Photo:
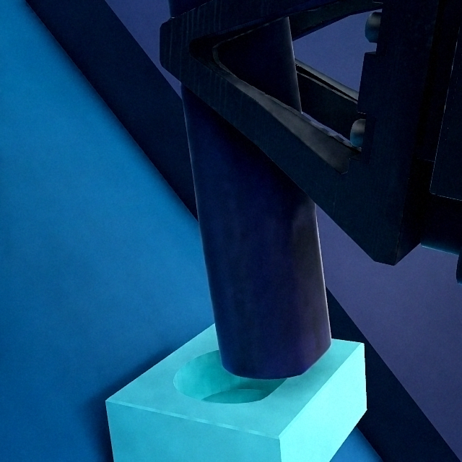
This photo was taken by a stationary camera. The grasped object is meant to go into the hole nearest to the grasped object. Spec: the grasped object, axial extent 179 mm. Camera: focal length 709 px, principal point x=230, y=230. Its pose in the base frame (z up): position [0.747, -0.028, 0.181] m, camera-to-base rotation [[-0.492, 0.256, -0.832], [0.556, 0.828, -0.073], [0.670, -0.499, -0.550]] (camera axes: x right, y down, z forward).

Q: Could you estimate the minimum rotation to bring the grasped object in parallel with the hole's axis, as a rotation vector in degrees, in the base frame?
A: [-4, 0, 0]
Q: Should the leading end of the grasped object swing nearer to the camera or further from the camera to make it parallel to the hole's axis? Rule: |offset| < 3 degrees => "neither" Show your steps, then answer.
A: If it were straight, the grasped object would be seen about 65° from end-on
It's seen about 67° from end-on
Its rear end leans 67 - 65 = 2° further from the camera, so its leading end points nearer to the camera
So: neither
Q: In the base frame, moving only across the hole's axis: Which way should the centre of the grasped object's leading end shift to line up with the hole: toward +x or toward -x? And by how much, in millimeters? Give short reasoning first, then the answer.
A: Move to the right ≈ -12.7 mm, along [-0.49, 0.49, 0.72]
Move further from the camera ≈ 1.1 mm, along [-0.87, -0.28, -0.41]
x: -12.7 × -0.49 + 1.1 × -0.87 = 5.3 mm
So: +x, 5.3 mm
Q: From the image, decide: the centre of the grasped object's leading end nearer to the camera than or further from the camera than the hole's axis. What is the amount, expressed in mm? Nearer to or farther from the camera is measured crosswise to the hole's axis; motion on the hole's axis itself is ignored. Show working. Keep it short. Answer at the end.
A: Leading end at x=277, y=357, hole at x=236, y=373
Gap along the axis ≈ 4.7 mm
Pushed straight in, it lands at x=278, y=371
Its miss has a component of 1.6 px nearer to the camera
Scale that way ≈ 1.47 px/mm
Offset = 1.6 / 1.47 = 1.1 mm
So: Nearer, 1.1 mm
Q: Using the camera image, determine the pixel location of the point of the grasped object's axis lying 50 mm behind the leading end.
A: x=254, y=193
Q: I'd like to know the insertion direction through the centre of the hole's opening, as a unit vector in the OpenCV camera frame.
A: [0.09, 0.97, 0.25]
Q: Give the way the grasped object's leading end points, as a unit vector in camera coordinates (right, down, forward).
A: [0.14, 0.97, 0.21]
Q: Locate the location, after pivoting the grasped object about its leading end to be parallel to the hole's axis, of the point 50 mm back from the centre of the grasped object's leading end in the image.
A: x=265, y=193
